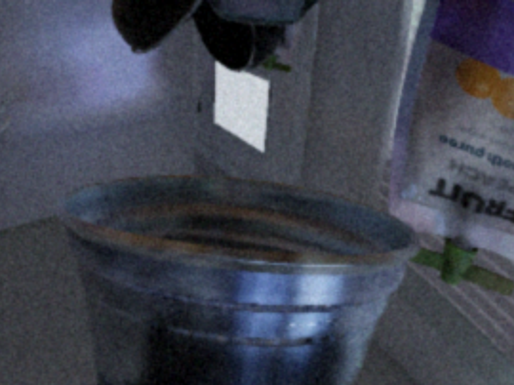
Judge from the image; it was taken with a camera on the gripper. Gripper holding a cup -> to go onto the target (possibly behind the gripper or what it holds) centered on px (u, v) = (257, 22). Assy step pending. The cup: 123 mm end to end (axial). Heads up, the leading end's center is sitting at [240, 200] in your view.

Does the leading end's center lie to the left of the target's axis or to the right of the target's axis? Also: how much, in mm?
Left, 1.7 mm
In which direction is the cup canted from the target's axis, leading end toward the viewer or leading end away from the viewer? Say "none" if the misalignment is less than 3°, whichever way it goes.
Away
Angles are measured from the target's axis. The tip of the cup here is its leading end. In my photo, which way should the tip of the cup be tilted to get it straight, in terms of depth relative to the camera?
Toward the camera
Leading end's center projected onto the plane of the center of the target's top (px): [250, 21]
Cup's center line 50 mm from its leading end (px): [223, 364]
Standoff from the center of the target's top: 47.4 mm
